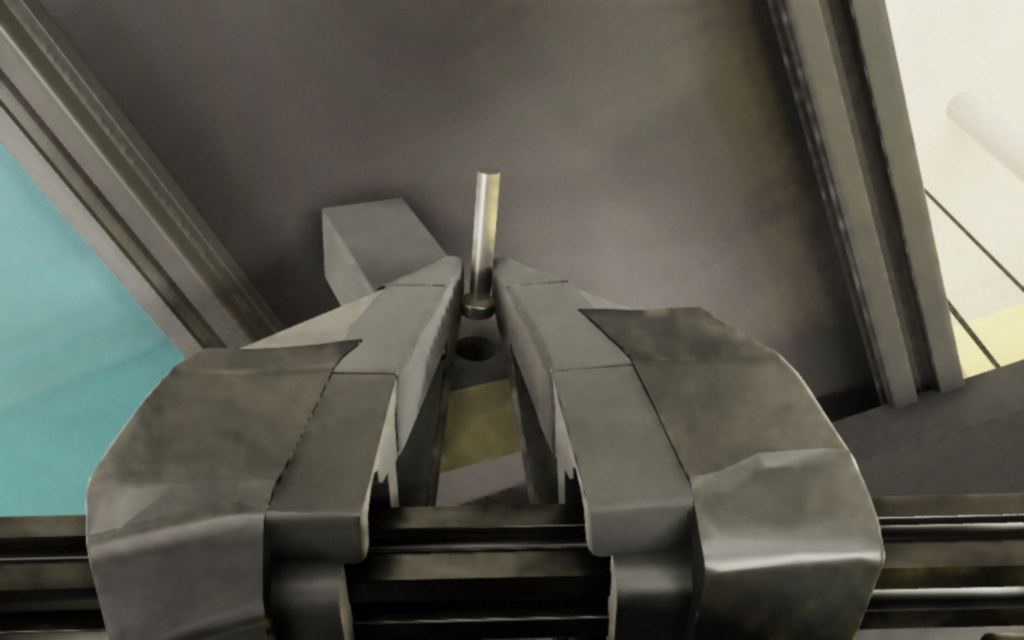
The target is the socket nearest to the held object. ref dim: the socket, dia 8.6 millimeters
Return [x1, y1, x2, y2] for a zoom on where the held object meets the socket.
[350, 140, 600, 390]
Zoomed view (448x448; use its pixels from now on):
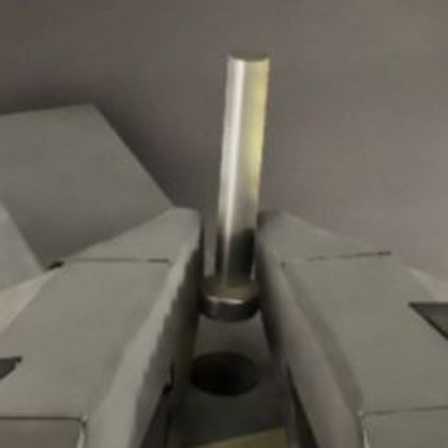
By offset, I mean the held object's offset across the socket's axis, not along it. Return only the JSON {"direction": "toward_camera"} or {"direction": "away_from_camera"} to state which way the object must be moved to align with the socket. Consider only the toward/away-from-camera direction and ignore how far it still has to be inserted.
{"direction": "away_from_camera"}
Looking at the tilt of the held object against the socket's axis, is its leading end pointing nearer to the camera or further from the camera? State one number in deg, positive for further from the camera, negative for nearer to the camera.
-5
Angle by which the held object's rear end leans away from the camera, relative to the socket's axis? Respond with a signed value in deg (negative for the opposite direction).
5
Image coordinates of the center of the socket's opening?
(224, 373)
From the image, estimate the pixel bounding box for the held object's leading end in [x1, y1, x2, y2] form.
[196, 294, 258, 324]
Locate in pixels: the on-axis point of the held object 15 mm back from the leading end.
(236, 181)
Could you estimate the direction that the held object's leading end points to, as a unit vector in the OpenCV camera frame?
[-0.08, 0.87, 0.48]
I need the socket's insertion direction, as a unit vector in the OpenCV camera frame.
[-0.08, 0.83, 0.56]
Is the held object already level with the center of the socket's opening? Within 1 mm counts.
no
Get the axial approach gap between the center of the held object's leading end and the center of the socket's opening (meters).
0.0105 m
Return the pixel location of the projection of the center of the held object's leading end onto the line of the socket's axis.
(229, 296)
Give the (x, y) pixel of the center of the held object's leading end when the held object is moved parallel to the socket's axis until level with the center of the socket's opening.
(221, 387)
